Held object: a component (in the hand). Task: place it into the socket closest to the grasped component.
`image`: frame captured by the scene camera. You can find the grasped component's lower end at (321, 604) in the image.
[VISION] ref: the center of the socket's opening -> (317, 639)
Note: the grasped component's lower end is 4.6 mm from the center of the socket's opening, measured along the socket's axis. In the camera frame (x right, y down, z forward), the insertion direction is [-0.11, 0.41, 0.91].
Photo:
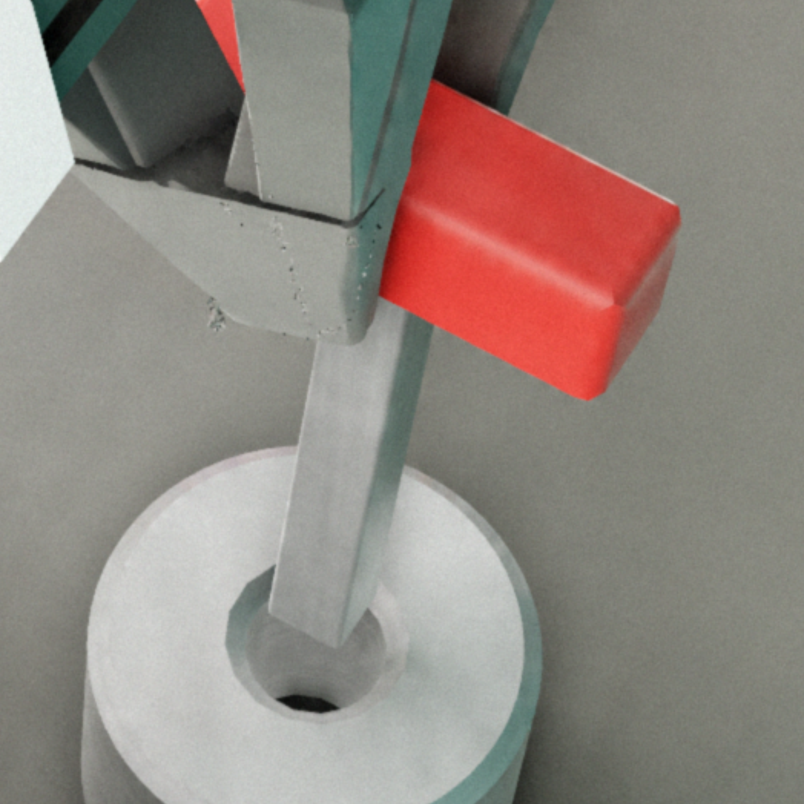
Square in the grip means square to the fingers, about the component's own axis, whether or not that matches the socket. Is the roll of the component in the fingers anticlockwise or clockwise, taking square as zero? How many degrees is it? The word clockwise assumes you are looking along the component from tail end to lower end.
clockwise, 1°

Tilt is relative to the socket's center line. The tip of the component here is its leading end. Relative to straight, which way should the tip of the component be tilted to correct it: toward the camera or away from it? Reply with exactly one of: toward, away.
away

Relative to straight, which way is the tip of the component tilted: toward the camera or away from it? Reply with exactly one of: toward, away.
toward

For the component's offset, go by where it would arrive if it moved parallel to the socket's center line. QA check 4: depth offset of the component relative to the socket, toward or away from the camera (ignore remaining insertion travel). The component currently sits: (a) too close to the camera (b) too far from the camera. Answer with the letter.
b

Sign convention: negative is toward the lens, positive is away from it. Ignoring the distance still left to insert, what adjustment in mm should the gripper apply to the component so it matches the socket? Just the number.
-1.6

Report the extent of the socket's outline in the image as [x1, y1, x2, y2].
[232, 563, 401, 716]

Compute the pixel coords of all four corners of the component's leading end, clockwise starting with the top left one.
(305, 556), (377, 594), (337, 654), (264, 615)

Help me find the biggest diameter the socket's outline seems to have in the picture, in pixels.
171 px

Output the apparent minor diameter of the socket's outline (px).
153 px

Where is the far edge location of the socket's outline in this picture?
(328, 563)

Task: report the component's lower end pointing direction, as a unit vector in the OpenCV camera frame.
[-0.15, 0.52, 0.84]

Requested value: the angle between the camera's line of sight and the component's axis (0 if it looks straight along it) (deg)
33°

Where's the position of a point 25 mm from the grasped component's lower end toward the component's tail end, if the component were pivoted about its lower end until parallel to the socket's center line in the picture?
(339, 487)

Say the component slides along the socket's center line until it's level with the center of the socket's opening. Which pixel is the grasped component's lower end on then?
(318, 625)
